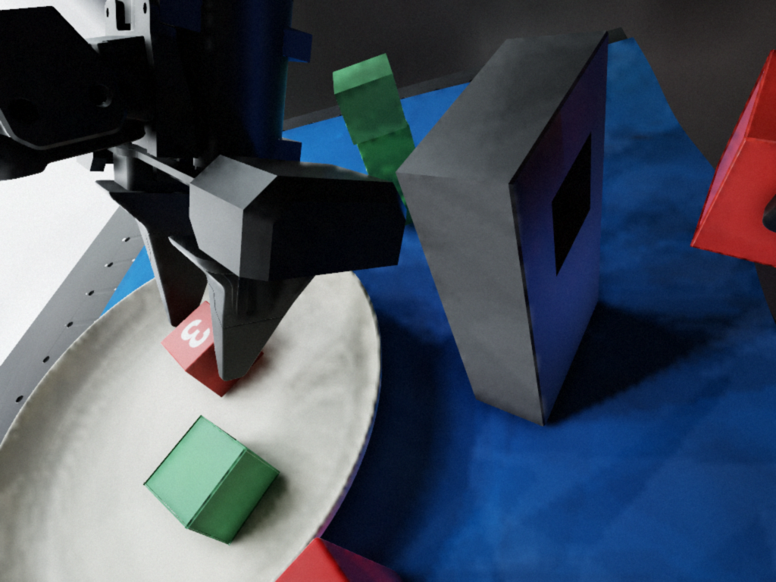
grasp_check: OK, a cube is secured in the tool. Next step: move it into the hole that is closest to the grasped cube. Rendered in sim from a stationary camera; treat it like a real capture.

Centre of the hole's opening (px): (573, 205)
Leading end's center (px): (728, 152)
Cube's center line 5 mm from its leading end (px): (757, 157)
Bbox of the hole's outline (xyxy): [551, 130, 591, 277]
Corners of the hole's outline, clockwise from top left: (591, 130), (590, 209), (556, 277), (551, 201)
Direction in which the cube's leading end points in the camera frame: [-0.83, -0.33, 0.45]
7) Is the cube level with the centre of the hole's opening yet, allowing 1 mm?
No
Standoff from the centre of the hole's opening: 3.3 cm
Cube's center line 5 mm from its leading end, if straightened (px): (758, 153)
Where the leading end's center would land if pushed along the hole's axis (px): (568, 144)
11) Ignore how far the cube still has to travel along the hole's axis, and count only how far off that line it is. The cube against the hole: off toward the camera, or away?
toward the camera
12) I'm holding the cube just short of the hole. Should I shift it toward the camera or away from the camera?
I should shift it away from the camera.
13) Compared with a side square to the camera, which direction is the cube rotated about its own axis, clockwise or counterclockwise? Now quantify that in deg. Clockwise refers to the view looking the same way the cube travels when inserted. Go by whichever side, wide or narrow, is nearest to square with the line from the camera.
Counterclockwise, 35°
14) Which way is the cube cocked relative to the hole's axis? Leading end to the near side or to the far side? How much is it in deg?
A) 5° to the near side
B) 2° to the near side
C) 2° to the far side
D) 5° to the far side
A
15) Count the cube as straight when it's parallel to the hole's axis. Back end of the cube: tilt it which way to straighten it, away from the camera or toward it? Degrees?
Toward the camera, 5°
